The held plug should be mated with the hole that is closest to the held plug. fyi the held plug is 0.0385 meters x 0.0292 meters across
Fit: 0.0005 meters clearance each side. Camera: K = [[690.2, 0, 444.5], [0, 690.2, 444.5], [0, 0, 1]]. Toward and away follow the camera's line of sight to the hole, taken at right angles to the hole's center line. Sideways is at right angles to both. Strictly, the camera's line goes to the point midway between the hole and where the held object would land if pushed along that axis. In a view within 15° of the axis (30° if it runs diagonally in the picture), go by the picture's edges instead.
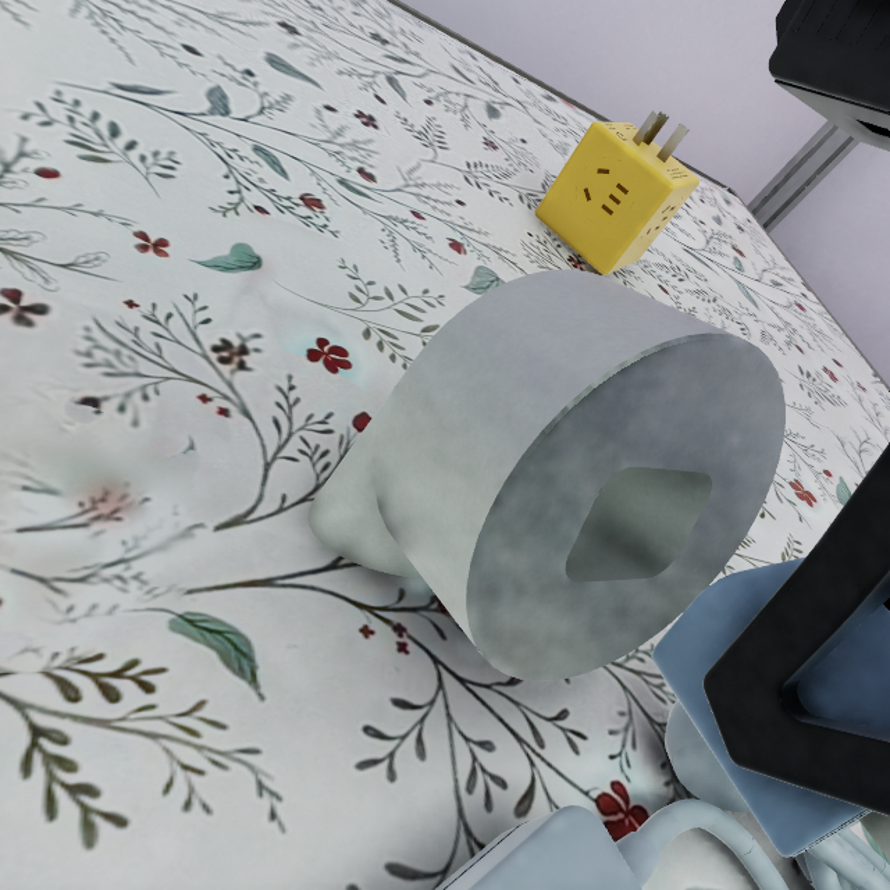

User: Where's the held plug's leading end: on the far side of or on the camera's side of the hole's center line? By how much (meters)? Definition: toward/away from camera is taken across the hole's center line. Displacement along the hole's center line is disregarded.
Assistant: far side, 0.0002 m

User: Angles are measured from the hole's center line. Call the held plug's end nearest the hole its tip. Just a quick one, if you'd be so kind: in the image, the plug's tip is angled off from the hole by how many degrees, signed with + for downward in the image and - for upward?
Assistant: -13°

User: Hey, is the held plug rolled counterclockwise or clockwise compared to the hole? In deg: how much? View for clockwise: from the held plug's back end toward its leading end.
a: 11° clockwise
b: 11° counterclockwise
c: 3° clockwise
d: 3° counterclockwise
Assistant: b

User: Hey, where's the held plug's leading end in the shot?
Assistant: [740, 603]

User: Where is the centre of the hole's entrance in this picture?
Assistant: [641, 526]

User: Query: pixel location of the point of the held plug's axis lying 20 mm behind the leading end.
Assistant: [812, 693]

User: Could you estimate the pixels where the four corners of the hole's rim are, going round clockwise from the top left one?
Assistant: [612, 464], [722, 474], [666, 577], [555, 583]

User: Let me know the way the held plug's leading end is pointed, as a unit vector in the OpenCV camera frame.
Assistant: [-0.38, -0.68, 0.63]

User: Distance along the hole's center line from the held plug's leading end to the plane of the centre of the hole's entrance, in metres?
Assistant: 0.0277 m

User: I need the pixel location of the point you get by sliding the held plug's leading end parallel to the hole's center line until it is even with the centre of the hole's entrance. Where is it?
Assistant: [643, 526]
